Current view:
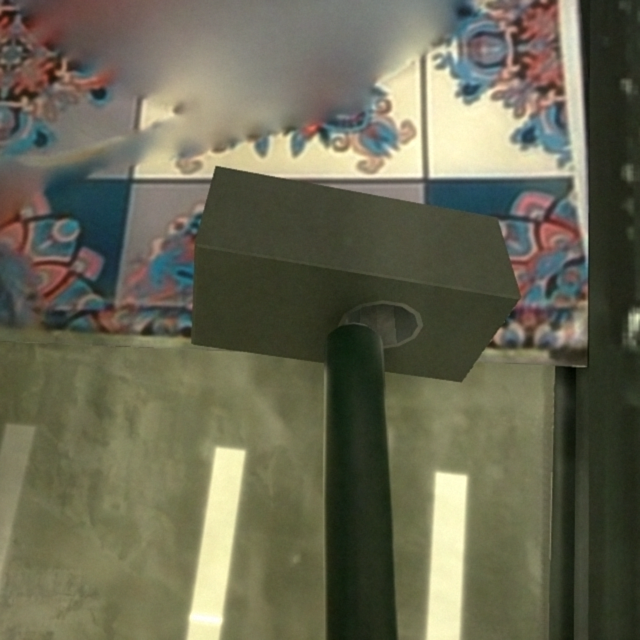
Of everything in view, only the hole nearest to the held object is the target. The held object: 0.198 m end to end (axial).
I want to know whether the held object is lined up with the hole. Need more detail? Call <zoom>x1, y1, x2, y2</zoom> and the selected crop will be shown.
<zoom>180, 190, 480, 490</zoom>
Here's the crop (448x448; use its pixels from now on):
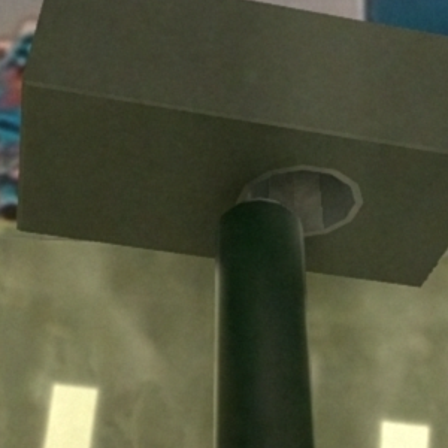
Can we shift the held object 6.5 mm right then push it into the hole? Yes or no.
No. Swing the held object's back end 8° to the far side, pivoting on its leading end. Then make that move, and push it straight in.
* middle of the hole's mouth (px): [299, 203]
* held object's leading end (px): [258, 214]
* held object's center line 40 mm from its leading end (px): [264, 433]
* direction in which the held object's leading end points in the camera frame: [0.03, -0.65, 0.76]
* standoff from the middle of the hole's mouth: 1.9 mm
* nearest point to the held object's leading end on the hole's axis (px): [300, 212]
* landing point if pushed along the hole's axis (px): [258, 205]
